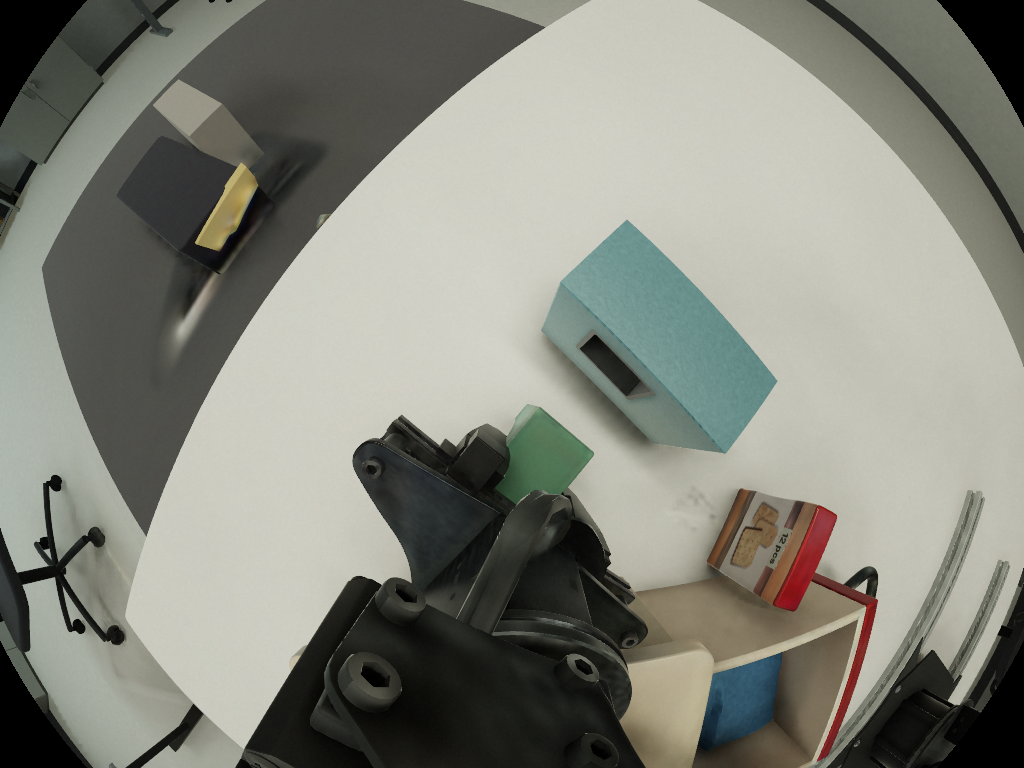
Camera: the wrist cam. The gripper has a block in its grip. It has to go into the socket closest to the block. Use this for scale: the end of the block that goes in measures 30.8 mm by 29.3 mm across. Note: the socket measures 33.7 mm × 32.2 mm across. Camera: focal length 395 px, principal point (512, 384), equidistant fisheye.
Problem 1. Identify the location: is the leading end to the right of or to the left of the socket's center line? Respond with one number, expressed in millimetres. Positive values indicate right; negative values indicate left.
0.8
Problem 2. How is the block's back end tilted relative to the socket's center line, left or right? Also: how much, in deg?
5 degrees right
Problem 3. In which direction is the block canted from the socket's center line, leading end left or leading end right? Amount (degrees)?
5 degrees left
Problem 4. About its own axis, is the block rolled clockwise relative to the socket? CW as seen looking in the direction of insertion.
yes
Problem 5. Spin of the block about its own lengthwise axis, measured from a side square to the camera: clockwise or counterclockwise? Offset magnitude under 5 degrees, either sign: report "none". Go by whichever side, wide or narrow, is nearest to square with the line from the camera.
clockwise
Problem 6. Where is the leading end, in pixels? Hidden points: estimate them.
(559, 426)
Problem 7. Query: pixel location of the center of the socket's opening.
(612, 368)
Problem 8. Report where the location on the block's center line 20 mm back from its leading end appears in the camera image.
(528, 464)
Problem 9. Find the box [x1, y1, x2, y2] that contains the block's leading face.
[527, 402, 596, 453]
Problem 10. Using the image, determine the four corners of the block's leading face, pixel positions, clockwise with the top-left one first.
(527, 402), (539, 405), (596, 453), (575, 443)
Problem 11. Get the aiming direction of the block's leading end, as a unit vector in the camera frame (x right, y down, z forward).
[0.64, -0.77, 0.08]
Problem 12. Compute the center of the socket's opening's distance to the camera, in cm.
17.4 cm
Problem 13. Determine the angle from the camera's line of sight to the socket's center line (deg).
74
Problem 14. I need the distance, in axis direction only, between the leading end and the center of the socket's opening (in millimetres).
34.8
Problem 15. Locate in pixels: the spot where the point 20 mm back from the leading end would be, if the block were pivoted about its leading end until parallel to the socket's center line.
(525, 461)
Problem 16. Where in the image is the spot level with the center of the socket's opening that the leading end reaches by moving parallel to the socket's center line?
(615, 367)
